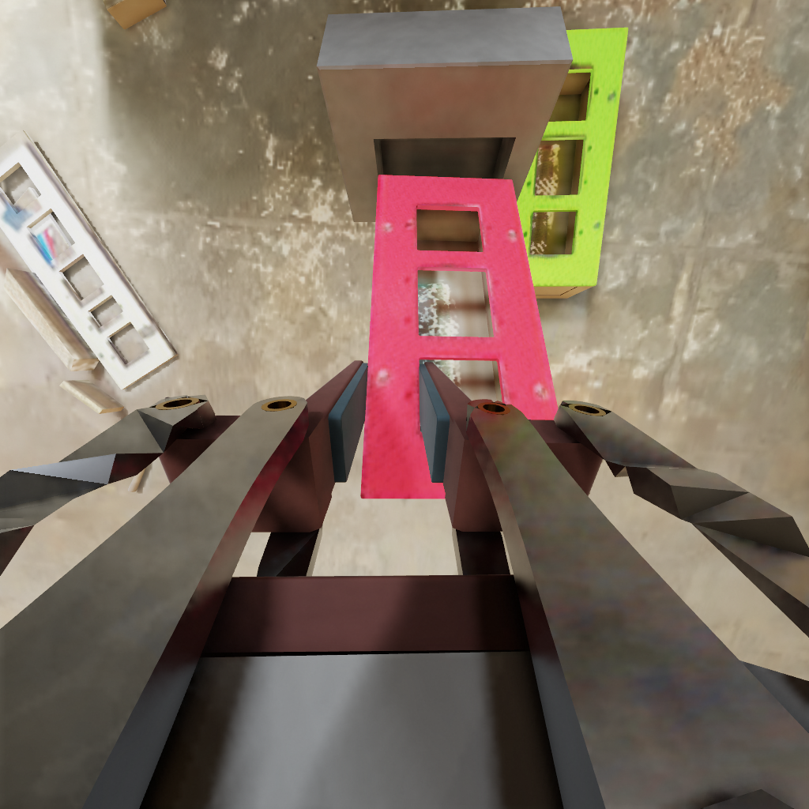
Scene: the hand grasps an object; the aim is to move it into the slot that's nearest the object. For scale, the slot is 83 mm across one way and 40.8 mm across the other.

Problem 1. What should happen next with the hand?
Swing the object's back end 2.4° left and 2.4° farther from the camera, pivoting on its leading end. Twist it 3.2° counterclockwise, as seen from its back end. Shift the object 8 mm closer to the camera. Then push it straight in.

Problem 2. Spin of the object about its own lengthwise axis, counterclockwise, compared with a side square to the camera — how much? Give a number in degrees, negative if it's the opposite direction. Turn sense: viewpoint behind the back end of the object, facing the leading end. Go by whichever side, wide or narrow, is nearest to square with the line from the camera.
-13.2
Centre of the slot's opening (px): (439, 179)
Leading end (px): (440, 211)
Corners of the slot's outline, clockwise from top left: (373, 139), (516, 137), (492, 210), (381, 210)
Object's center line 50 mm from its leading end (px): (443, 269)
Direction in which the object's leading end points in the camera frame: [0.00, -0.95, 0.30]
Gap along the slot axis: 18 mm
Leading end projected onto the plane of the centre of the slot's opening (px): (440, 192)
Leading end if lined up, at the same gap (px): (439, 198)
